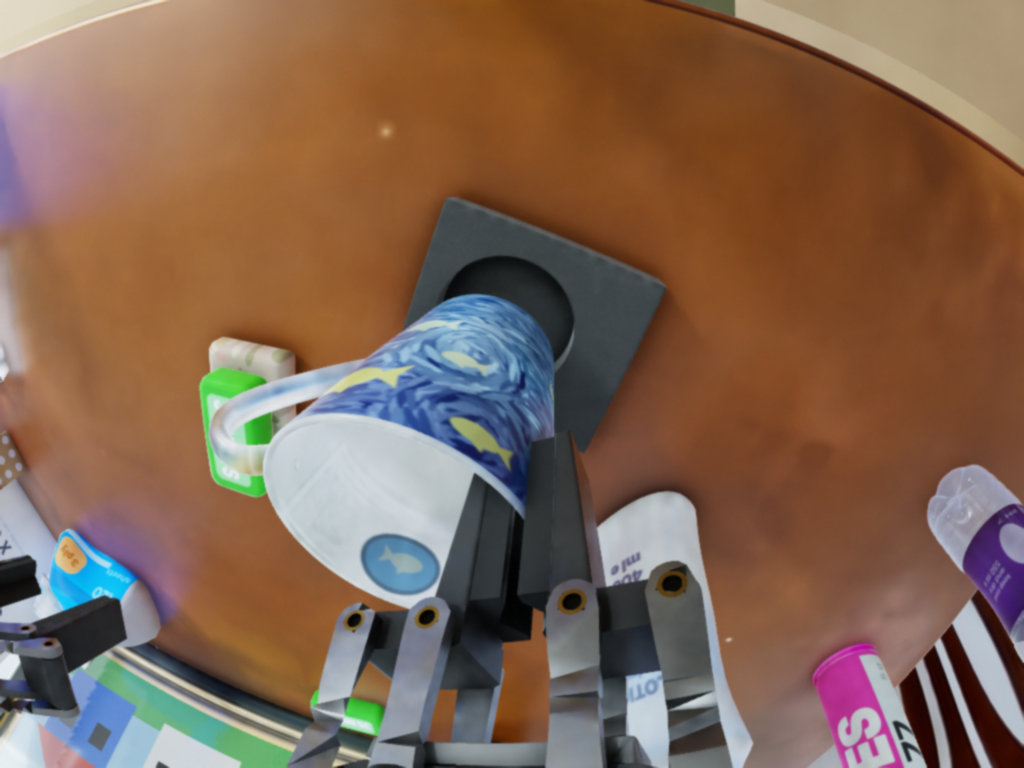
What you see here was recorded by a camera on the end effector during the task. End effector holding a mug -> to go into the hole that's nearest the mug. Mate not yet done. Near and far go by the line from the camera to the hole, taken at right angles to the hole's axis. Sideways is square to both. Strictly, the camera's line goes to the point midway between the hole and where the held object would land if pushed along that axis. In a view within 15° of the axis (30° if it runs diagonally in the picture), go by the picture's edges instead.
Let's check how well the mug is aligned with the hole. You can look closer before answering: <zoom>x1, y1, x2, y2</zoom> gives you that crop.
<zoom>290, 220, 760, 690</zoom>
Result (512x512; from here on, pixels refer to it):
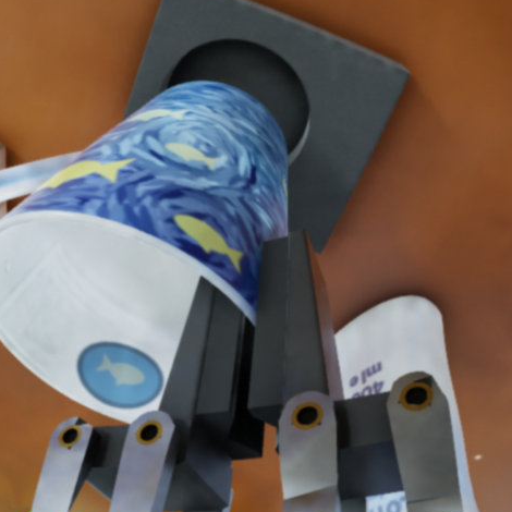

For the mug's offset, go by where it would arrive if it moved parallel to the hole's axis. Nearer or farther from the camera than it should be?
farther

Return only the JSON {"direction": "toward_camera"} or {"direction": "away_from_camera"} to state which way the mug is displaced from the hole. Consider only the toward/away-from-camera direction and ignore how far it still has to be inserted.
{"direction": "away_from_camera"}

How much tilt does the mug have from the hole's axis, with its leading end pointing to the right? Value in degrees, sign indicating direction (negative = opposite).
0

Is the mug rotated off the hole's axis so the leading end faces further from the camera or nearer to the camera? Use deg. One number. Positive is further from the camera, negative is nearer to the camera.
-14

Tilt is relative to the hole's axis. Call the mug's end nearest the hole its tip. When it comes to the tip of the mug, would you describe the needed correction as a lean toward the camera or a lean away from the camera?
Away

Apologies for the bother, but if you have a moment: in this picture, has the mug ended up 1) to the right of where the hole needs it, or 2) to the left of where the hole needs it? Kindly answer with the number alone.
2
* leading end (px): (213, 146)
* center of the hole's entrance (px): (231, 115)
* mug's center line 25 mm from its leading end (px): (196, 180)
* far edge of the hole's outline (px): (200, 178)
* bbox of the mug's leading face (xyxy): [144, 79, 286, 205]
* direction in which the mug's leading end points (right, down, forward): [0.23, -0.57, 0.79]
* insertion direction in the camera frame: [0.12, -0.38, 0.92]
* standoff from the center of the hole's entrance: 18.7 mm
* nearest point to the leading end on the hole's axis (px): (225, 127)
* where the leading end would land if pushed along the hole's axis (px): (220, 133)
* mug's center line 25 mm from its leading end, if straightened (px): (202, 167)
